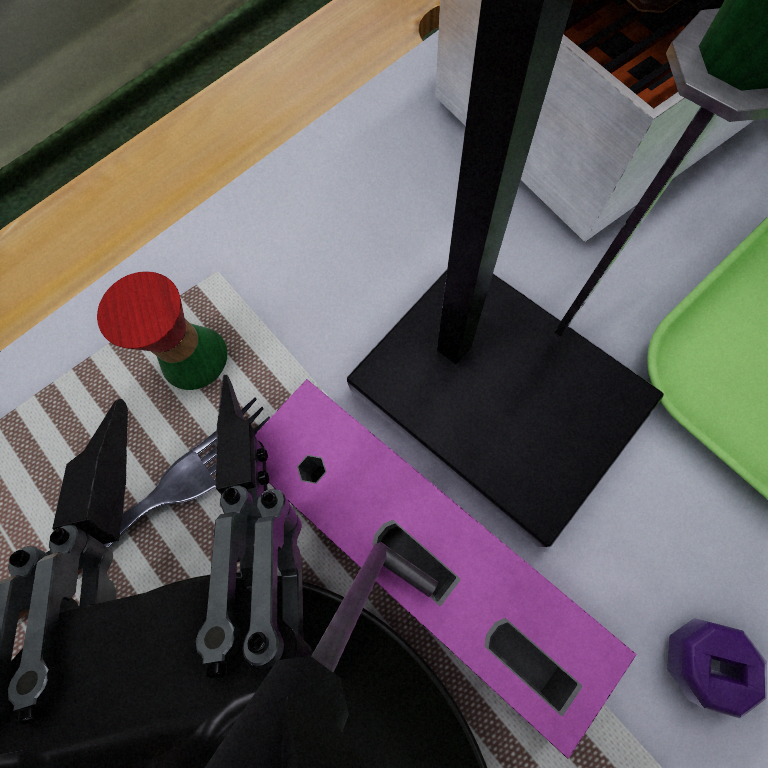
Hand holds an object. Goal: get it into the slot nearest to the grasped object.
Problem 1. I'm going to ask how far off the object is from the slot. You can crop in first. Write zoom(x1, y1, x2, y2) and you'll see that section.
zoom(260, 438, 590, 768)
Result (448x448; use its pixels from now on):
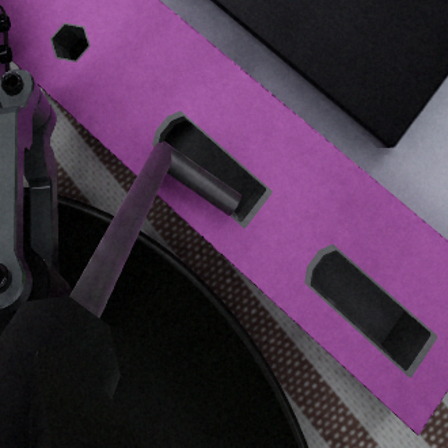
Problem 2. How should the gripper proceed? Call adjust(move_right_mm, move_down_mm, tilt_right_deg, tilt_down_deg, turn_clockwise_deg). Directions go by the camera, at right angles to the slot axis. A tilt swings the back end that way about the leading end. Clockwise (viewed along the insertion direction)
adjust(3.8, -1.8, 7, -19, 6)
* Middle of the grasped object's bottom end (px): (195, 173)
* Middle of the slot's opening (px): (209, 166)
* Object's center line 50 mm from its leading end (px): (164, 263)
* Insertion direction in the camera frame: [0.05, 0.31, 0.95]
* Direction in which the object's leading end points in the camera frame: [0.17, -0.03, 0.99]
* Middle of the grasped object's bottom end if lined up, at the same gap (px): (209, 166)
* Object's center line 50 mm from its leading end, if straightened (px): (192, 179)
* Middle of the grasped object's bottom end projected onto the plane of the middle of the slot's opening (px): (195, 172)
